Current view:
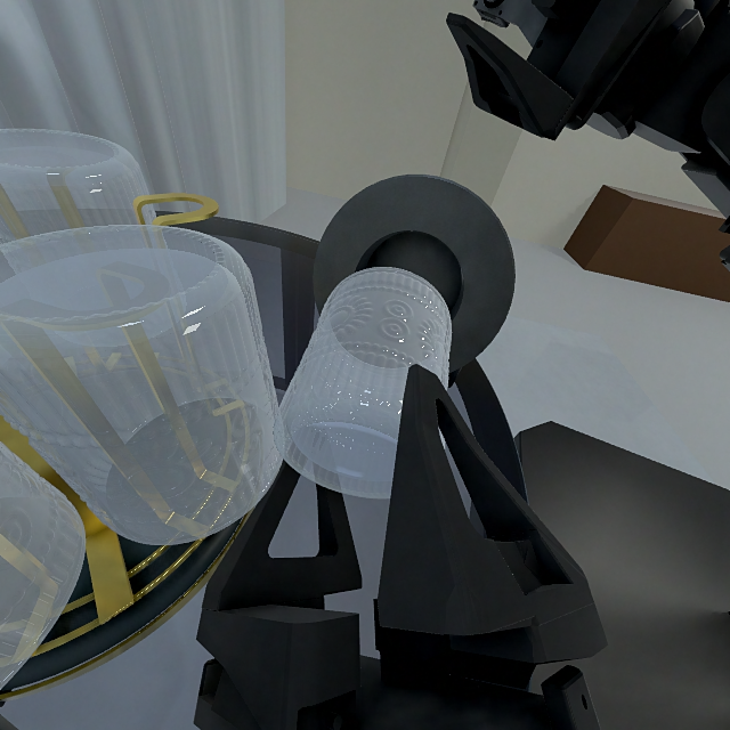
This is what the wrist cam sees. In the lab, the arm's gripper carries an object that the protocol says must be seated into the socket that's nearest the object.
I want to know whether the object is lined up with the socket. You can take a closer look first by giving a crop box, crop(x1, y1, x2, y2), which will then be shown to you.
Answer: crop(210, 140, 610, 540)
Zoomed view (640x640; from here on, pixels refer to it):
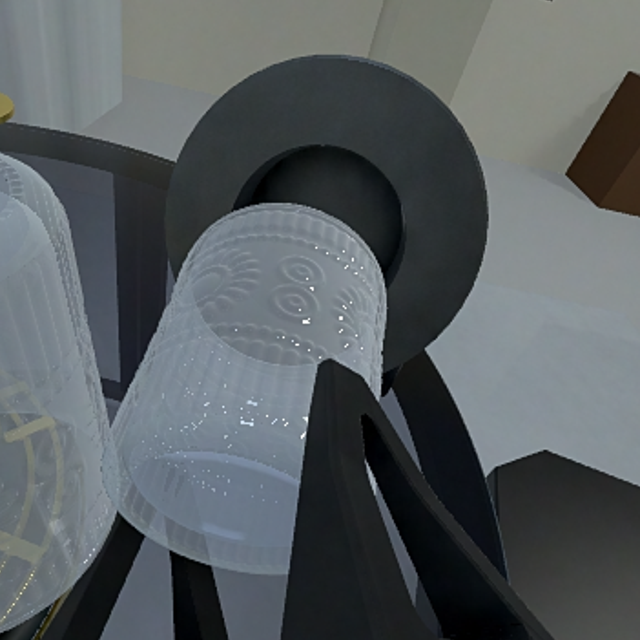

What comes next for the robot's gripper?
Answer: Tilt the object's tail end 2.2° to the left and 19.2° toward the top of the picture, pivoting on its leading end. Shift the object 6 mm to the right and 14 mm toward the top of the picture. Then slide it straight in.

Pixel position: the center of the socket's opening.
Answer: (313, 241)

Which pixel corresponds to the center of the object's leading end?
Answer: (281, 296)

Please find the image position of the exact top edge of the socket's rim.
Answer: (318, 144)

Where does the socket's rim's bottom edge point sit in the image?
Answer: (308, 325)

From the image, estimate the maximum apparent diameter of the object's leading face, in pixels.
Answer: 200

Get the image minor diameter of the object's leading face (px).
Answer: 164

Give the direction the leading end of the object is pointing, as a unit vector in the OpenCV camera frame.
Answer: [0.19, -0.68, 0.71]

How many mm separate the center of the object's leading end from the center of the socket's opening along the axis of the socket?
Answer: Unclear when looking along the axis: probably 28 to 52 mm. A side view would settle it.

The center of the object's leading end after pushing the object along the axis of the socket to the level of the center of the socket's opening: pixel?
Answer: (299, 270)

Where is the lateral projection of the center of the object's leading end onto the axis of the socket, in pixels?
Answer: (298, 262)
